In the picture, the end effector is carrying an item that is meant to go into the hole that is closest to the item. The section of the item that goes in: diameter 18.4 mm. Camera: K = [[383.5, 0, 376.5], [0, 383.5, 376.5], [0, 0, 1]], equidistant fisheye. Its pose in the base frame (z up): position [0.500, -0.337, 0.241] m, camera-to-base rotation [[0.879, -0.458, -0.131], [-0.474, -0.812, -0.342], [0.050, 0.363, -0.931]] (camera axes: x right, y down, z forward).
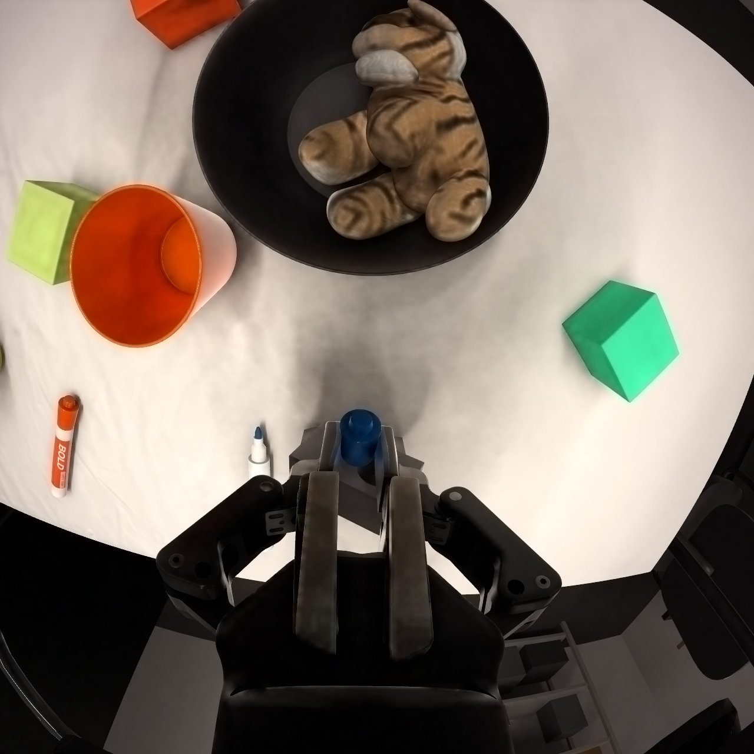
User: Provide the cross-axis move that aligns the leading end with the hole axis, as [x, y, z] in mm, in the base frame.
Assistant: [9.7, -7.6, 2.6]
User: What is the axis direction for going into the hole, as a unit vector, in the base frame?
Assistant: [-0.57, -0.80, -0.21]
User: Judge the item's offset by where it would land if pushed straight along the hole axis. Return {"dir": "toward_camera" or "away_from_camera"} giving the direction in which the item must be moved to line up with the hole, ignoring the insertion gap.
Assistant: {"dir": "toward_camera"}
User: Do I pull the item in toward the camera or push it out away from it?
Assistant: Pull it in toward the camera, 1.1 mm.
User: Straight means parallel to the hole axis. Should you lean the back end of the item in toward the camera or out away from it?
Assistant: away
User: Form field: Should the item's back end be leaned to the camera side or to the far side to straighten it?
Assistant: The back end should be leaned 13.6° to the far side.
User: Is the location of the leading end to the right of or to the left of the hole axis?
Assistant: left
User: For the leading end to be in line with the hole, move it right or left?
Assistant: right
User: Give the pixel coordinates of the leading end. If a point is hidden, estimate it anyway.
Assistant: (357, 452)
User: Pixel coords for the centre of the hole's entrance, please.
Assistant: (379, 469)
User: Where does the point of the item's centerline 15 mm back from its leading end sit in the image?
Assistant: (359, 436)
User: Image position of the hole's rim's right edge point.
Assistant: (402, 472)
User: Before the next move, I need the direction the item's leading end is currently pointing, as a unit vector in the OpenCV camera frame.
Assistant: [-0.10, 0.68, 0.73]
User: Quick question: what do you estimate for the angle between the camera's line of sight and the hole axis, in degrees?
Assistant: 43.4 degrees
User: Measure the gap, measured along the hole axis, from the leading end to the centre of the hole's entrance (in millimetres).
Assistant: 7.9 mm
